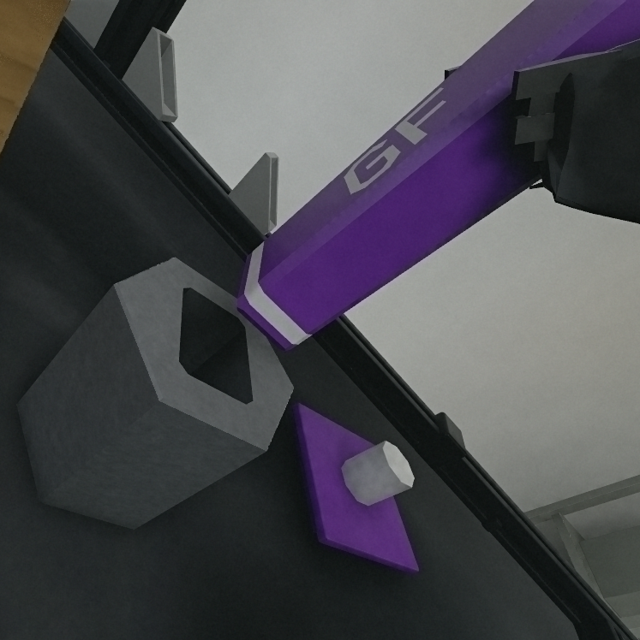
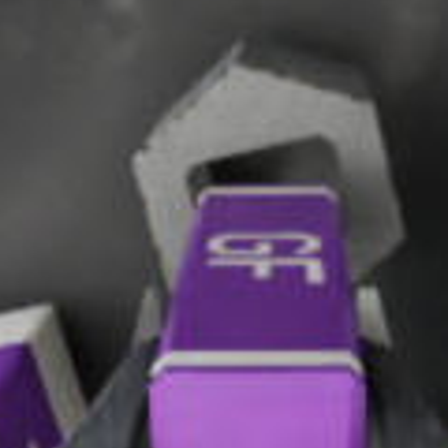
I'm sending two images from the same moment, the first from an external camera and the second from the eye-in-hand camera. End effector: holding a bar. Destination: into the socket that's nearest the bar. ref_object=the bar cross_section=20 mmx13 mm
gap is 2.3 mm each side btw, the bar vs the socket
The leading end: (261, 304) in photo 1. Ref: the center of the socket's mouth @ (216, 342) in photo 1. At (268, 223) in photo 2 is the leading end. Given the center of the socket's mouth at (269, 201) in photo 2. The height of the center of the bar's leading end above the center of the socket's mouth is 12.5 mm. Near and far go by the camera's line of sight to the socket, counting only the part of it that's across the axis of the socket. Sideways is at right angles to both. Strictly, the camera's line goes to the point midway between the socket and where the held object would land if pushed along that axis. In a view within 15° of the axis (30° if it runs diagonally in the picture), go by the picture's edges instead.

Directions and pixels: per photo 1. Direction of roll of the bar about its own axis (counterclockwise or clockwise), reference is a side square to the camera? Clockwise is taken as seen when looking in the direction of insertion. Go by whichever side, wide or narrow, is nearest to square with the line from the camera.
counterclockwise
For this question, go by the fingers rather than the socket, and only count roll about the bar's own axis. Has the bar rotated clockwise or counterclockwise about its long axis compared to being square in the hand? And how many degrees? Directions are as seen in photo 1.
1° clockwise
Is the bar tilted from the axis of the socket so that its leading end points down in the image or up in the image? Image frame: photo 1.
up
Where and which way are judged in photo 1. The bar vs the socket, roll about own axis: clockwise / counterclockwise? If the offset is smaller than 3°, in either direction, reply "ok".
clockwise
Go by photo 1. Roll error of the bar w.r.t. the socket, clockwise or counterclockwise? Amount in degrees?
13° clockwise
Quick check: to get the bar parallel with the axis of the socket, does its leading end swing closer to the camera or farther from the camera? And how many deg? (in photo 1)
1° farther
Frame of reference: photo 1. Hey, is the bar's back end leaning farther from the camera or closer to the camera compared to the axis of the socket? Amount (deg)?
1° farther
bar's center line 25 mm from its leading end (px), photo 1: (382, 209)
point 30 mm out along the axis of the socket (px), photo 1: (337, 237)
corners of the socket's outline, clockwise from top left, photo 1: (183, 282), (244, 322), (254, 408), (178, 369)
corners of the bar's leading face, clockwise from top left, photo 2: (200, 182), (335, 181), (334, 264), (202, 264)
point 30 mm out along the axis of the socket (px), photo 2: (264, 257)
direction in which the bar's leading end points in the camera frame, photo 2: [0.02, -0.25, 0.97]
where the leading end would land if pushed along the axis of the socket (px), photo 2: (270, 202)
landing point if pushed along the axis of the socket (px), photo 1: (217, 342)
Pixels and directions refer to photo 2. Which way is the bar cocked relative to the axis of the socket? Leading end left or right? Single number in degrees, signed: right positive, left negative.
0
